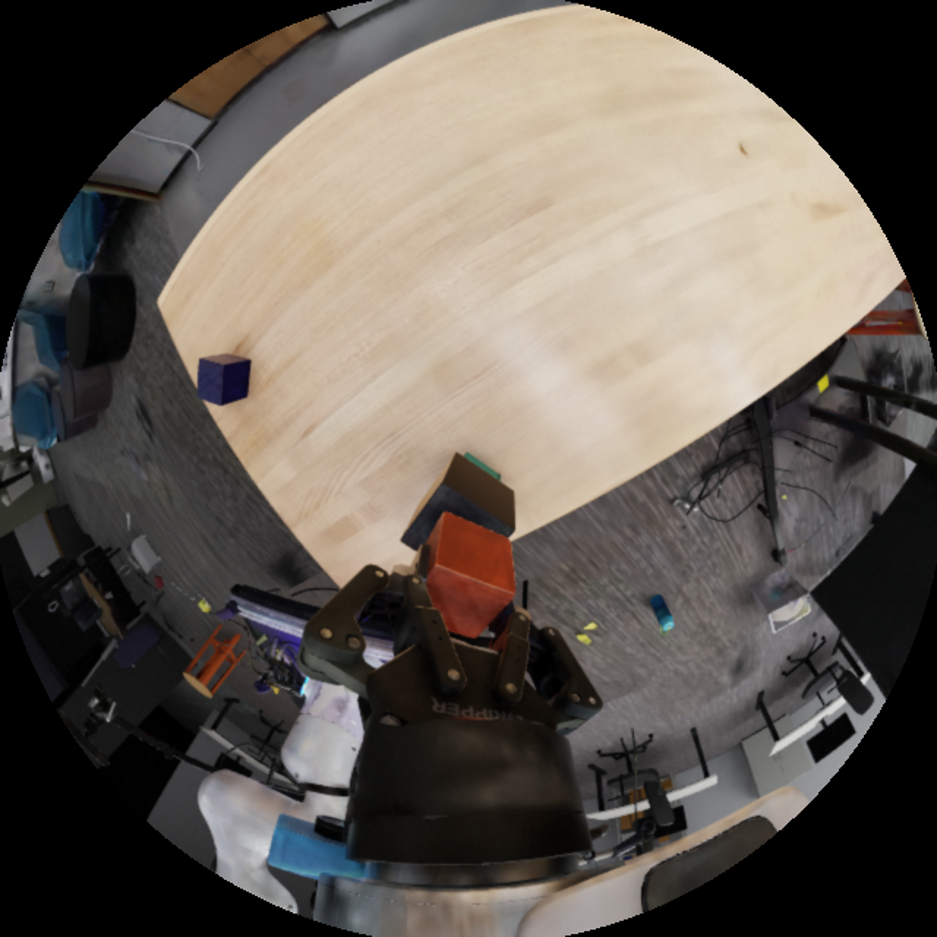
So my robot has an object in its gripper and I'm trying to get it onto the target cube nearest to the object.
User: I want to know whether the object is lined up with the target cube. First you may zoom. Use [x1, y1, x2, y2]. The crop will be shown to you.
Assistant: [340, 380, 570, 610]
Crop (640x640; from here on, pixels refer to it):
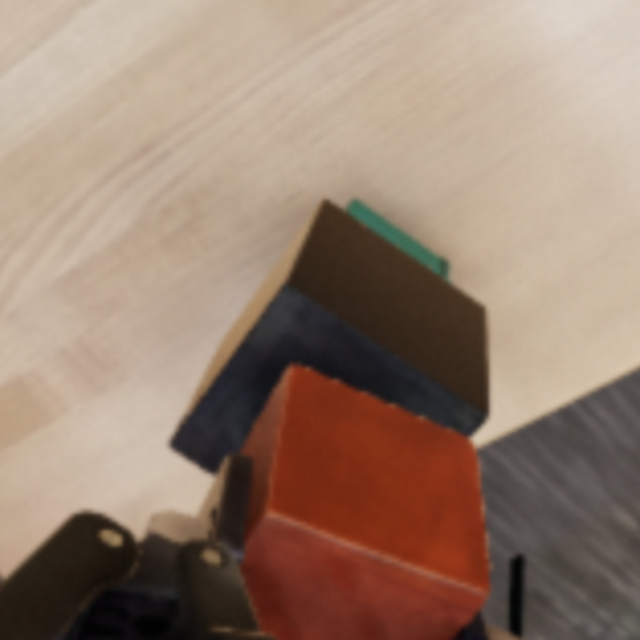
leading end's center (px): x=340, y=472
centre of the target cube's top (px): x=321, y=434
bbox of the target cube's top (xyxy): [164, 280, 492, 562]
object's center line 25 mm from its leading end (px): x=335, y=542
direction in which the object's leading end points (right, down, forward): [0.03, -0.43, 0.90]
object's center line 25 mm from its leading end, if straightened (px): x=326, y=536
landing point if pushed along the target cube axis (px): x=352, y=418

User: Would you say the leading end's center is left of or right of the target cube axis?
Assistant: right

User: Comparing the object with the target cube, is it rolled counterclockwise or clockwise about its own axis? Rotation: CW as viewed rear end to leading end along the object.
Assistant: counterclockwise

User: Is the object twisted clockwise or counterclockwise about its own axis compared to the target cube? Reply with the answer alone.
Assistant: counterclockwise

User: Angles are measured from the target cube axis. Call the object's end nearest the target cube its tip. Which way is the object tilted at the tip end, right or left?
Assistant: Left

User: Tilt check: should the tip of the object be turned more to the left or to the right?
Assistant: right

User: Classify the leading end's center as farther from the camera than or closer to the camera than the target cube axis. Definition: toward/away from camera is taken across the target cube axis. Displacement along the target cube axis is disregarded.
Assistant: closer

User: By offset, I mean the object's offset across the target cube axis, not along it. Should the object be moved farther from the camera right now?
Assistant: Yes

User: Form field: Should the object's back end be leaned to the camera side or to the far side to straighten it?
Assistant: The back end should be leaned 3° to the camera side.

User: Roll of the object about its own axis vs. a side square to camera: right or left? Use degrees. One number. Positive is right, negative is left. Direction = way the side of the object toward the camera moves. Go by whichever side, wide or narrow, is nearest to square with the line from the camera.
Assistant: +23
